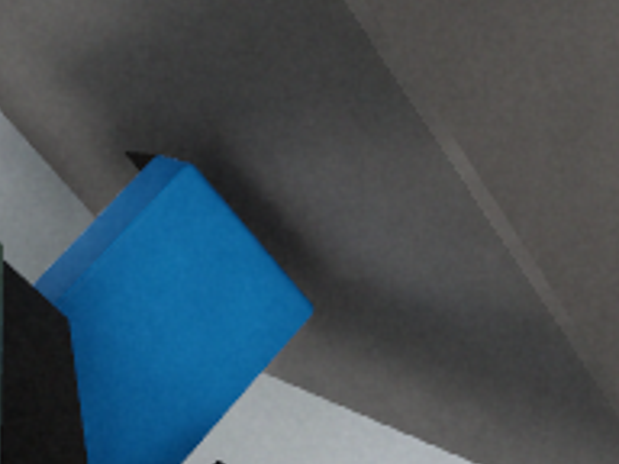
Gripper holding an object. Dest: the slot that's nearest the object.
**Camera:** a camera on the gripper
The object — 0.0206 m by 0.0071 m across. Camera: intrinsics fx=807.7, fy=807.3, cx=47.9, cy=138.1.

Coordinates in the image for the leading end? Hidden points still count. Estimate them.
(238, 230)
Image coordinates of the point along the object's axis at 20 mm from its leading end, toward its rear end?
(95, 386)
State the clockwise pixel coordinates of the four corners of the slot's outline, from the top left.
(122, 151), (165, 154), (275, 289), (228, 276)
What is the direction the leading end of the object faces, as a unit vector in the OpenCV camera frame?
[0.69, -0.70, 0.17]
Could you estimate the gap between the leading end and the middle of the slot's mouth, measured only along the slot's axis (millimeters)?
3.5 mm
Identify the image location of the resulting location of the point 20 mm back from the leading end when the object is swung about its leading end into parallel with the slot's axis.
(107, 395)
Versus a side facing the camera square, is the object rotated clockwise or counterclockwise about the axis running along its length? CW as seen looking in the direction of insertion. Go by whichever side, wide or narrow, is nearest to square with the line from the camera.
clockwise
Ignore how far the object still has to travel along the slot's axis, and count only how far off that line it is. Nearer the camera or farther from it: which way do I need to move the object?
Farther from it.
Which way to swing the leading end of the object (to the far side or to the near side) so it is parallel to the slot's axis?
far side
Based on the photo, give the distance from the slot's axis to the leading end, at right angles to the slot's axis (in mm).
15.1 mm
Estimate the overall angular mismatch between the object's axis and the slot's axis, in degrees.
8 degrees
